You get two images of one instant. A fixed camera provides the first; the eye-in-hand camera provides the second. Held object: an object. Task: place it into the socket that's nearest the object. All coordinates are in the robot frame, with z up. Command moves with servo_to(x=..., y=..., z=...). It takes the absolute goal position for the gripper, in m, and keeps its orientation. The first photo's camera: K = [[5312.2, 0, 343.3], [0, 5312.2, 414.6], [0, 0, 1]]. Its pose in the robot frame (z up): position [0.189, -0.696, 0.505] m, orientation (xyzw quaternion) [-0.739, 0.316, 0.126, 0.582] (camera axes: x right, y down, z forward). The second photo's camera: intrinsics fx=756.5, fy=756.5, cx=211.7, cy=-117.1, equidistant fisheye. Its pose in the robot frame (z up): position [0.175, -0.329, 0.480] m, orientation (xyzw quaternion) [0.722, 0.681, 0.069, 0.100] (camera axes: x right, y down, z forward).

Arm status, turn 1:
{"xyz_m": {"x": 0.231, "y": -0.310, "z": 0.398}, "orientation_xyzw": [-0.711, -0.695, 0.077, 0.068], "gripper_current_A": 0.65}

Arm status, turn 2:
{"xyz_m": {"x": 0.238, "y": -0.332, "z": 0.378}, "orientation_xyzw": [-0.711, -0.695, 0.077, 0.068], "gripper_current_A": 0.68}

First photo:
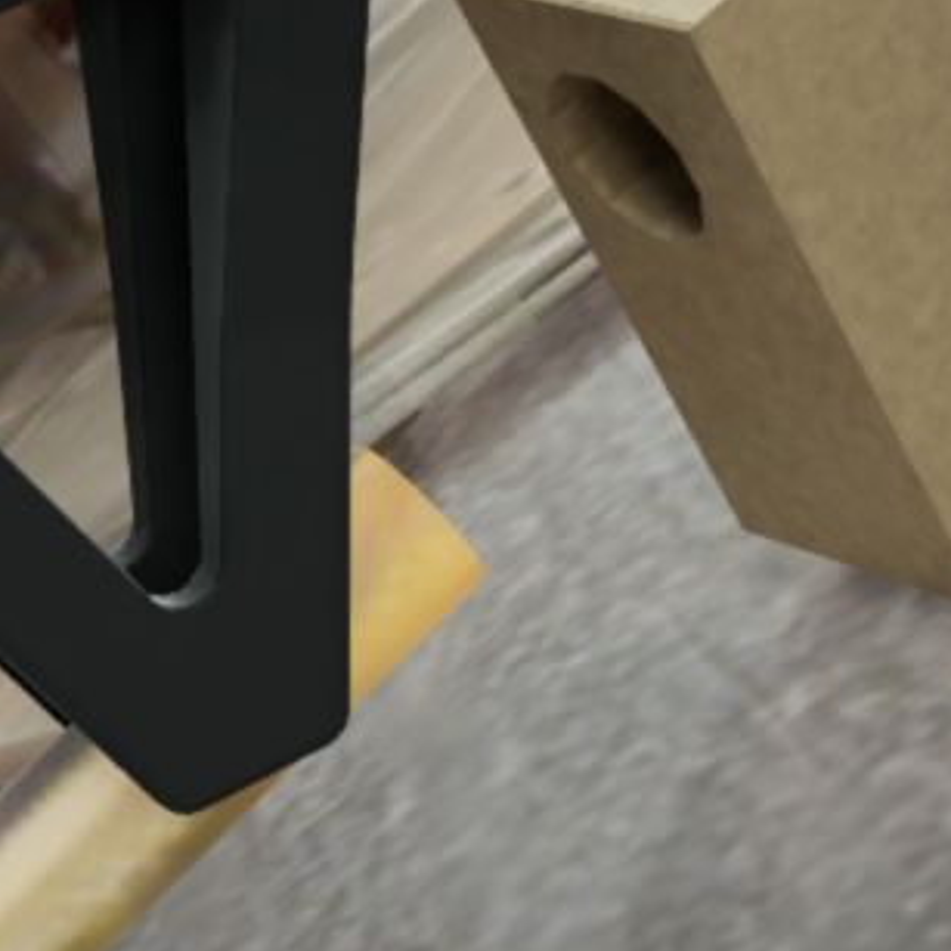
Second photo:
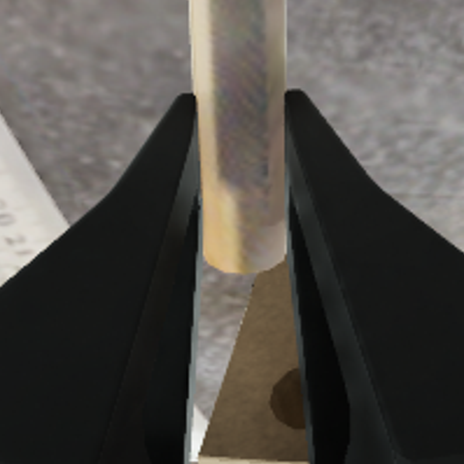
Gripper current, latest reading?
0.68 A

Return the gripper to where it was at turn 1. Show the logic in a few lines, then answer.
Now at {"x": 0.238, "y": -0.332, "z": 0.378}
Move by {"x": -0.007, "y": 0.022, "z": 0.020}
x: 0.238 - 0.007 = 0.231
y: -0.332 + 0.022 = -0.310
z: 0.378 + 0.020 = 0.398
Answer: servo_to(x=0.231, y=-0.310, z=0.398)

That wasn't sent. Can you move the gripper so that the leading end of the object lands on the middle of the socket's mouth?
servo_to(x=0.269, y=-0.321, z=0.386)

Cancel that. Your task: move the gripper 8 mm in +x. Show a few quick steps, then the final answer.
Now at {"x": 0.238, "y": -0.332, "z": 0.378}
Move by {"x": 0.008, "y": 0.000, "z": 0.000}
x: 0.238 + 0.008 = 0.246
y: -0.332 + 0.000 = -0.332
z: 0.378 + 0.000 = 0.378
Answer: servo_to(x=0.246, y=-0.332, z=0.378)
